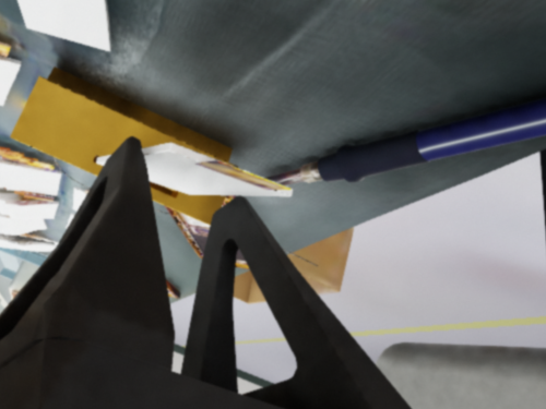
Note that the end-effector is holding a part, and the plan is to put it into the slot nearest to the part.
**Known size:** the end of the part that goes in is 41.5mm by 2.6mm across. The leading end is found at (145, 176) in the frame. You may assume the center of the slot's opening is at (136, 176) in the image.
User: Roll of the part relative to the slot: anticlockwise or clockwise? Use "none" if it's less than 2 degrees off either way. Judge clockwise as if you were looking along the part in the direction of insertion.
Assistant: anticlockwise

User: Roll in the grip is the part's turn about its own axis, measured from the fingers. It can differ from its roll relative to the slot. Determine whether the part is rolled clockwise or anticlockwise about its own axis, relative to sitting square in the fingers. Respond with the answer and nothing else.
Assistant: anticlockwise

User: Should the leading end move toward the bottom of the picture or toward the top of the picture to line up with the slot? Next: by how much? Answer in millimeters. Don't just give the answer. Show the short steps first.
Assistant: Leading end at (145, 176), slot at (136, 176)
Gap along the axis ≈ 36.9 mm
Pushed straight in, it lands at (136, 177)
Its miss has a component of 0.5 px toward the bottom of the picture
Scale that way ≈ 2.16 px/mm
Offset = 0.5 / 2.16 = 0.2 mm
Answer: 0.2 mm up

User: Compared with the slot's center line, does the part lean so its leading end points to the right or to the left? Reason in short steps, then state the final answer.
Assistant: Leading end at (145, 176)
50 mm back along its center line: (219, 174)
If it were straight, that would be at (165, 175)
The difference has a component of 56.7 px to the right
At about 3.52 px/mm, that's 56.7 / 3.52 = 16.1 mm
Its tail end leans asin(16.1 / 50) = 19° that way, so its leading end points to the left
Answer: left

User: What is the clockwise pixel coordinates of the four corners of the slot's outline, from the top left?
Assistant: (95, 154), (178, 191), (176, 198), (92, 161)

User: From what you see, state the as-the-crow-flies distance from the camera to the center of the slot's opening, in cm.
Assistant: 21.0 cm

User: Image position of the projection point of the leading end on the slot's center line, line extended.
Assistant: (144, 176)

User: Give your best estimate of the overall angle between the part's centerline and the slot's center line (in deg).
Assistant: 19
